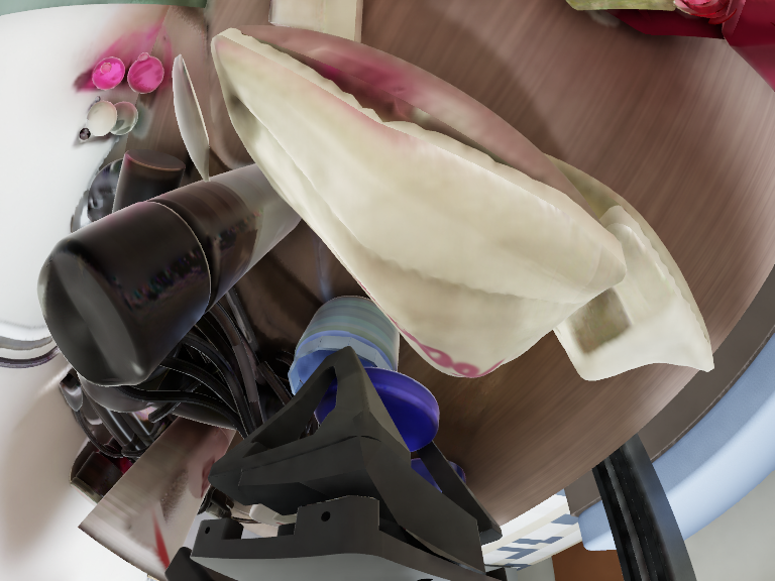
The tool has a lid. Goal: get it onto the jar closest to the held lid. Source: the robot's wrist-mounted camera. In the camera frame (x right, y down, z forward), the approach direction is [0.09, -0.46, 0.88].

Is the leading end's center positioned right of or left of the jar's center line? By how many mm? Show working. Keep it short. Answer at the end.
Leading end at (379, 405), jar at (338, 388)
Gap along the axis ≈ 6.7 mm
Pushed straight on, it lands at (380, 395)
Its miss has a component of 43.0 px right
Scale that way ≈ 1.99 px/mm
Offset = 43.0 / 1.99 = 21.6 mm
Answer: right, 21.6 mm
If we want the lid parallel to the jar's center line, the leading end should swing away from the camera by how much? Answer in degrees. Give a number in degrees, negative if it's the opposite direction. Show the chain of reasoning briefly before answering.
Leading end at (379, 405)
10 mm back along its center line: (375, 421)
If it were straight, that would be at (376, 420)
The difference has a component of 1.6 px farther from the camera
At about 1.34 px/mm, that's 1.6 / 1.34 = 1.2 mm
Its tail end leans asin(1.2 / 10) = 7° that way, so its leading end points closer to the camera
Answer: 7
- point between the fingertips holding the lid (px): (376, 392)
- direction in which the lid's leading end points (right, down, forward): [0.14, -0.55, 0.82]
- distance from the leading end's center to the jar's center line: 21.7 mm
